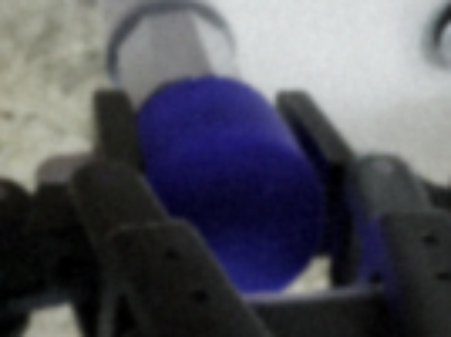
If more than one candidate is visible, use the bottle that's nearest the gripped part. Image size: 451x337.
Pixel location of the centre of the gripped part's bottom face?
[204, 155]
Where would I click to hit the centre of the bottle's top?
[192, 131]
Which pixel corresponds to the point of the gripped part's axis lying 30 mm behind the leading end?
[232, 226]
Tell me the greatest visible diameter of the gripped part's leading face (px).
168 px
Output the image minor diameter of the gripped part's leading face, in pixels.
146 px
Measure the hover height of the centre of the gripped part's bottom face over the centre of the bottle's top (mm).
13 mm
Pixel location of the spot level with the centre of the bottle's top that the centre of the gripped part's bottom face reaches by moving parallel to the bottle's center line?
[195, 122]
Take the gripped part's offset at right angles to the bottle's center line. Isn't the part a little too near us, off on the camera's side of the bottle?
Yes
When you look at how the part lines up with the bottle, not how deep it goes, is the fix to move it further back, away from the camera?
Yes
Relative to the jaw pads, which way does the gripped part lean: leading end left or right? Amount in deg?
right, 1°
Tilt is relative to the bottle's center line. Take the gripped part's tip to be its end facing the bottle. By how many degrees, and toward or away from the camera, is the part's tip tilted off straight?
11 degrees, away from the camera.
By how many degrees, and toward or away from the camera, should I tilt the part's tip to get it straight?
11 degrees, toward the camera.
